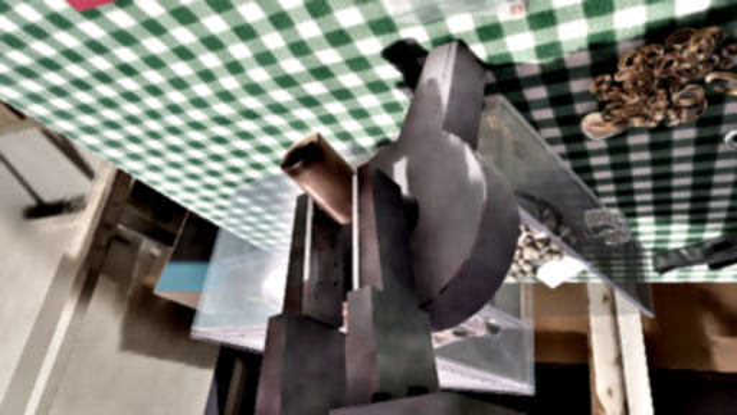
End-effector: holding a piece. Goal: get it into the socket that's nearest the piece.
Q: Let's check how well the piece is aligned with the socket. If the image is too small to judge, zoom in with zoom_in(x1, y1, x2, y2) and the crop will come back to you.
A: zoom_in(250, 100, 450, 300)
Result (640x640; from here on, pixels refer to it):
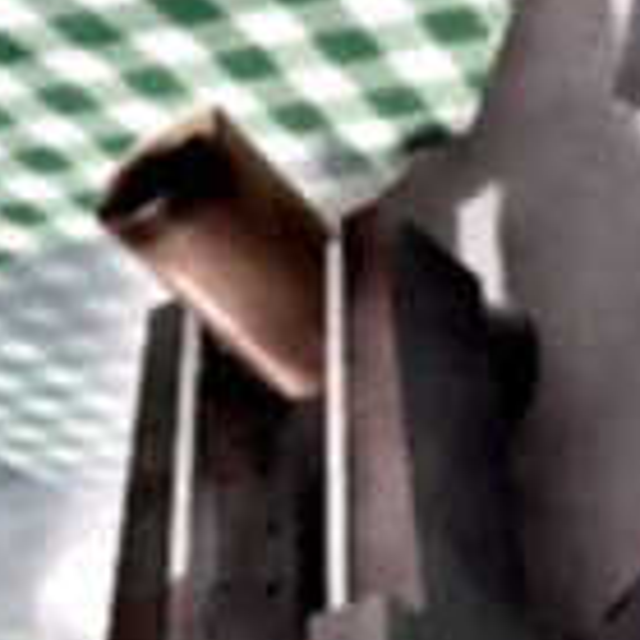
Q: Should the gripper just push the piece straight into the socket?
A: Not yet. Swing the piece's back end 14° down in the image and 7° towards the camera, pivoting on its leading end. Move the piece 2.9 mm up in the image and 6.2 mm towards the camera. Then guide it straight in.
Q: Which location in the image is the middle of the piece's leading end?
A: [334, 341]
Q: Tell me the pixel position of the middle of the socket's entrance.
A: [466, 381]
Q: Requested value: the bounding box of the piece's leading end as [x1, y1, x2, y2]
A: [274, 282, 396, 404]
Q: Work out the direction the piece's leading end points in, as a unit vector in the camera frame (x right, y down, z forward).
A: [0.60, 0.62, 0.51]
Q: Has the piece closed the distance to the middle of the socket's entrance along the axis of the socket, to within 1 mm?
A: no
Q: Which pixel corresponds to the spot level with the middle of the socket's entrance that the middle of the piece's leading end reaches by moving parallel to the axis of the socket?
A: [416, 386]
